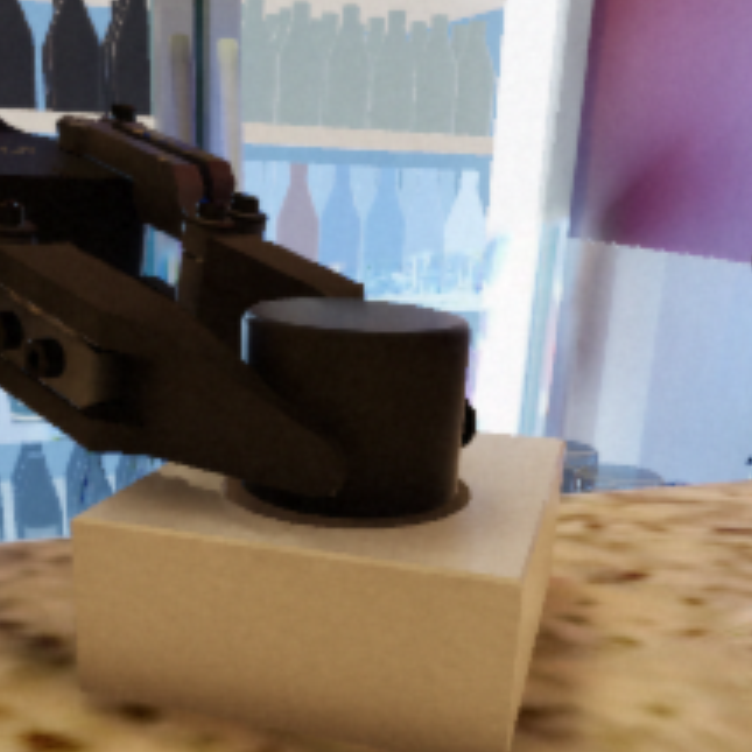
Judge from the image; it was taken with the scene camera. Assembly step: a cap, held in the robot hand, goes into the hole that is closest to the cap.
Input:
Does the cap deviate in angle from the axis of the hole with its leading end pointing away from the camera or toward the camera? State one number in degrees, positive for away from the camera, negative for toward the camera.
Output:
+1

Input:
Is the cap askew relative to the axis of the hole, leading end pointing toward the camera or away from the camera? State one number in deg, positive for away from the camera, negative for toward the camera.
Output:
+1

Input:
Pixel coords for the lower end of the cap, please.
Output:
(348, 481)

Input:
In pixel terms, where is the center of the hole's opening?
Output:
(346, 486)

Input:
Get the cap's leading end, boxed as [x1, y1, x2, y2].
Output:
[240, 450, 455, 518]

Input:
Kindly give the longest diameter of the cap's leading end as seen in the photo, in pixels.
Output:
215 px

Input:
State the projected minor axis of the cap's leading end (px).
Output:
68 px

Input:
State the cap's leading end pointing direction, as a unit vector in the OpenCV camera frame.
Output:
[-0.05, 0.94, 0.33]

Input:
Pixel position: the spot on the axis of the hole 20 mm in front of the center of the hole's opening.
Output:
(352, 346)

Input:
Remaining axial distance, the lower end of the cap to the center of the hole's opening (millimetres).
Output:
0.6 mm

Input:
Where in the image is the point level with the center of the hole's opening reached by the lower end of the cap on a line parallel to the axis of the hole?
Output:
(348, 485)

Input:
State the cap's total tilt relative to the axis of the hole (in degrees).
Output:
1 deg
